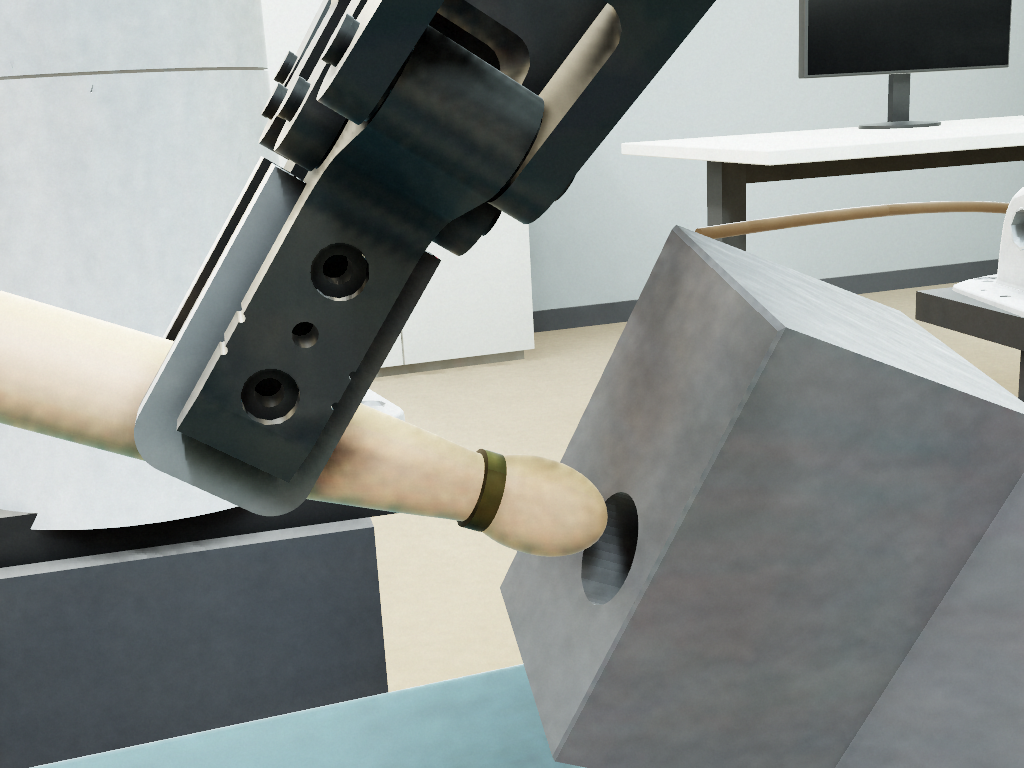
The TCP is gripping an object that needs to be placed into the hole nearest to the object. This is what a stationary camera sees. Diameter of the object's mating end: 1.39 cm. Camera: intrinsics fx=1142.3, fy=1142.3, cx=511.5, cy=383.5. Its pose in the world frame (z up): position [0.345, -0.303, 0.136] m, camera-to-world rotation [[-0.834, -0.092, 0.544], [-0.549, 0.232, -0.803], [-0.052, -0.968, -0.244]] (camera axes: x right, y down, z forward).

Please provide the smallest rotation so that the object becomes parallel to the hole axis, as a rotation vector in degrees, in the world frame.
[0, 0, 1]
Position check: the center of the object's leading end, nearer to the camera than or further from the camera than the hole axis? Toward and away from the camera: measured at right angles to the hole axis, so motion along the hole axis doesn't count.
further
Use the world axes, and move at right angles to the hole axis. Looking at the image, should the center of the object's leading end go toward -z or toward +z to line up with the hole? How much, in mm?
2.6 mm -z
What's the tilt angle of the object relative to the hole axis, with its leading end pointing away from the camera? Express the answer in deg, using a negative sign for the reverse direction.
-0.6
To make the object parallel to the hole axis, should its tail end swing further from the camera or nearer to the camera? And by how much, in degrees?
0.6° nearer
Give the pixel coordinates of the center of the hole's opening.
(608, 548)
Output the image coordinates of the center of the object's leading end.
(602, 524)
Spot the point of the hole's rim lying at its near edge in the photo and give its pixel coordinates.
(634, 555)
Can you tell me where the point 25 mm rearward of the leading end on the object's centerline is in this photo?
(443, 479)
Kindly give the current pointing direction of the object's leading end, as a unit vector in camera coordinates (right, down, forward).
[0.90, 0.28, 0.32]
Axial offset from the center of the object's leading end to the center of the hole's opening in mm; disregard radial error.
1.4 mm
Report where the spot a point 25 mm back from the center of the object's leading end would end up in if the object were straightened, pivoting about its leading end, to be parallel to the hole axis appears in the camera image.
(443, 479)
